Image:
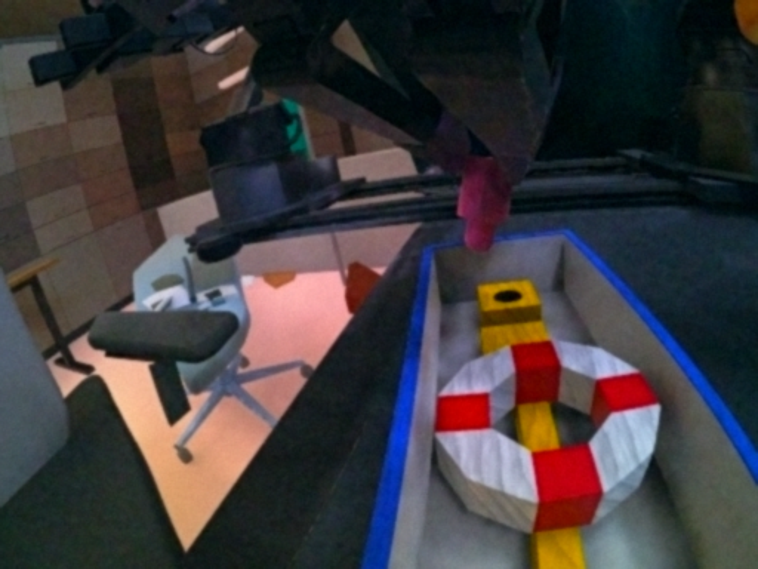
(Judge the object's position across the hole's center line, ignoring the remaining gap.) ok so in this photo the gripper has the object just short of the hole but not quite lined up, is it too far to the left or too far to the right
too far to the left

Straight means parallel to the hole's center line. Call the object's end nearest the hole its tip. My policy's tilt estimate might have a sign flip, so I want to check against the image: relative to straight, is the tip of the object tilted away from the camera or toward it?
The tip is tilted toward the camera.

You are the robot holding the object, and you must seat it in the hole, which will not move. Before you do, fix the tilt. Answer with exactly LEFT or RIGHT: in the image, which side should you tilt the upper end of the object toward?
LEFT
